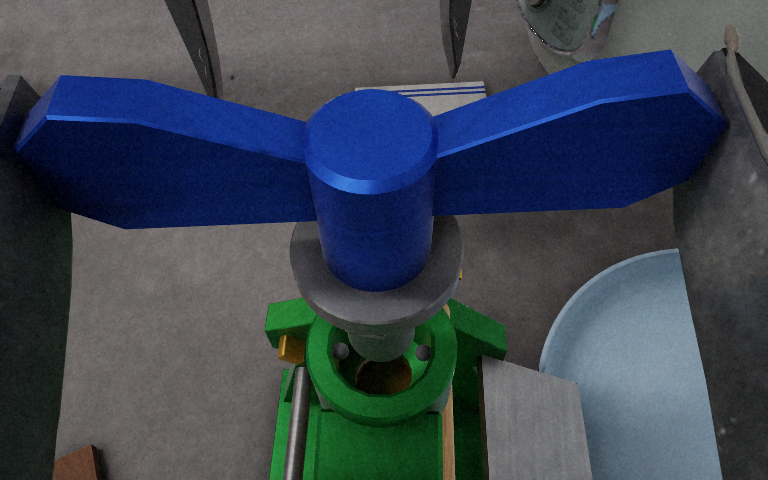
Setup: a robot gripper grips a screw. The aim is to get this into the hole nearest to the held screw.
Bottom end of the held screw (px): x=381, y=333
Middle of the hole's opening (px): x=380, y=344
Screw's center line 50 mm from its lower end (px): x=371, y=147
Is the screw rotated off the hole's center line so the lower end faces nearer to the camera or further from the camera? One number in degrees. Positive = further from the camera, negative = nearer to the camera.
0
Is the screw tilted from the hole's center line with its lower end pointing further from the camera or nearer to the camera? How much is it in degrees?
0°
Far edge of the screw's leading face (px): x=379, y=303
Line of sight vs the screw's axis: 24°
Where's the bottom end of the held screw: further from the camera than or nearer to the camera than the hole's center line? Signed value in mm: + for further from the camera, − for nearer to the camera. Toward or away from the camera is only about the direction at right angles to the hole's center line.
-2.0
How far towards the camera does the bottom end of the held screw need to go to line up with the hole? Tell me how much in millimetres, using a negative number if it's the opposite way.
-2.0
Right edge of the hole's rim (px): x=432, y=340
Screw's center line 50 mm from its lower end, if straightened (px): x=370, y=147
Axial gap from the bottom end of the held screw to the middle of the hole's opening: 9.7 mm
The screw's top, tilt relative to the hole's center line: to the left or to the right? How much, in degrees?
0°
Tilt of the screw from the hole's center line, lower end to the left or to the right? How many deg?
0°
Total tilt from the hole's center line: 0°
